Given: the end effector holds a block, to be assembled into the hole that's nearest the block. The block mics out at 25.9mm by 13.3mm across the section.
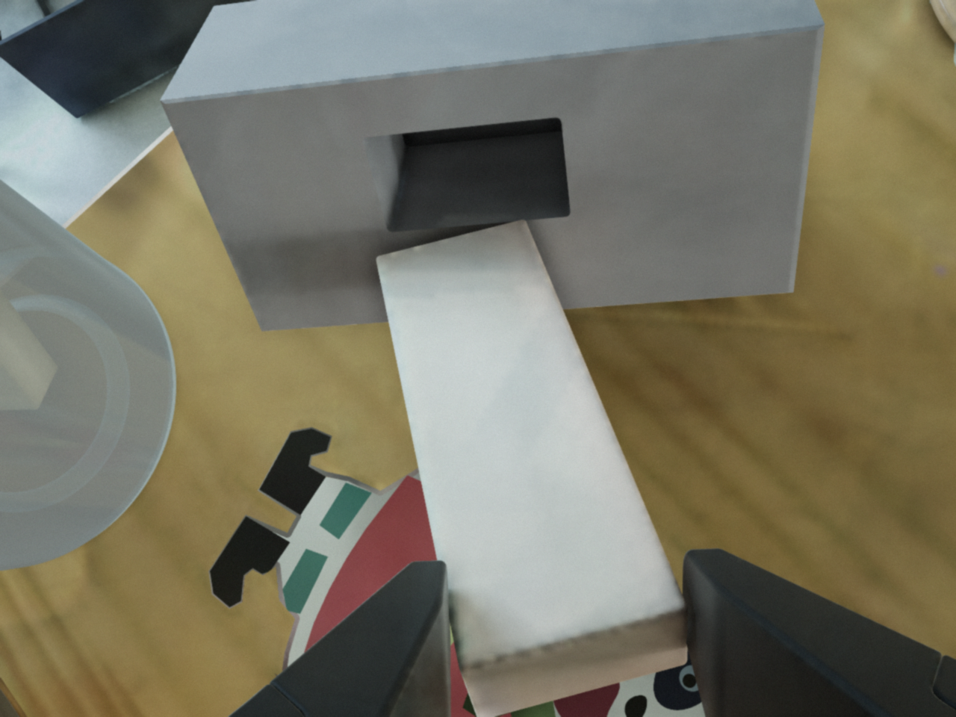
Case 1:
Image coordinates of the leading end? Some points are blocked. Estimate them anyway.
(456,266)

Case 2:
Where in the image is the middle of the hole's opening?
(469,178)

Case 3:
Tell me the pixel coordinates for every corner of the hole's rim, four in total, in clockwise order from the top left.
(361,137), (560,117), (570,216), (388,232)

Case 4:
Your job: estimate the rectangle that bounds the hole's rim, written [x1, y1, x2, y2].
[361, 117, 570, 232]

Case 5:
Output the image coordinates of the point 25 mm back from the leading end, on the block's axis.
(486,364)

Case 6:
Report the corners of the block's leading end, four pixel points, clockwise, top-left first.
(374,255), (525,217), (533,277), (392,313)

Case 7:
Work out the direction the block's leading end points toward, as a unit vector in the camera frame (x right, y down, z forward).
[-0.20, -0.67, 0.71]

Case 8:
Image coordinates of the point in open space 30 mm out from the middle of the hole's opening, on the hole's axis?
(455,301)

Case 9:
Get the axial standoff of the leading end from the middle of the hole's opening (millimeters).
4.6

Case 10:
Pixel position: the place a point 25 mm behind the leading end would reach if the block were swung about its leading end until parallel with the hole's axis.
(444,371)

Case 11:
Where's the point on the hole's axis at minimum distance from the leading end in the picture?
(467,194)

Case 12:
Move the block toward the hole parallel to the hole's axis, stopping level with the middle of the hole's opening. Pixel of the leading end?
(458,249)

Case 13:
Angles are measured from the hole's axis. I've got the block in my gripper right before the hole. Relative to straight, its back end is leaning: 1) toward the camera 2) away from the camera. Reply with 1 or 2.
1

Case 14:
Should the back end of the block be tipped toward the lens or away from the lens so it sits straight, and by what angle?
Away from the lens, 4.0°

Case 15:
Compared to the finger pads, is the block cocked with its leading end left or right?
left

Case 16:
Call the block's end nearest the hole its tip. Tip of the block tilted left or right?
Left

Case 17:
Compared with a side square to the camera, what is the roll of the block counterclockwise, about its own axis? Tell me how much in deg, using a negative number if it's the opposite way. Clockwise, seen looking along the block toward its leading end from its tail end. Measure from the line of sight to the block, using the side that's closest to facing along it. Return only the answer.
-3.5

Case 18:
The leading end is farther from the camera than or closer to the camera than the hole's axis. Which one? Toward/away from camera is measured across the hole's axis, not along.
farther

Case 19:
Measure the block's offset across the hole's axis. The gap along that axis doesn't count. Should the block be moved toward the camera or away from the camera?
toward the camera

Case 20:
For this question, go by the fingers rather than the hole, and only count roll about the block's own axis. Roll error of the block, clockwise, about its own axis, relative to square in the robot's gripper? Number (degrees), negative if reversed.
-7.6

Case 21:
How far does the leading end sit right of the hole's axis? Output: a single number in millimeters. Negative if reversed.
-0.4

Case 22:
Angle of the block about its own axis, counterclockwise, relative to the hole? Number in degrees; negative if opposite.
+0.1
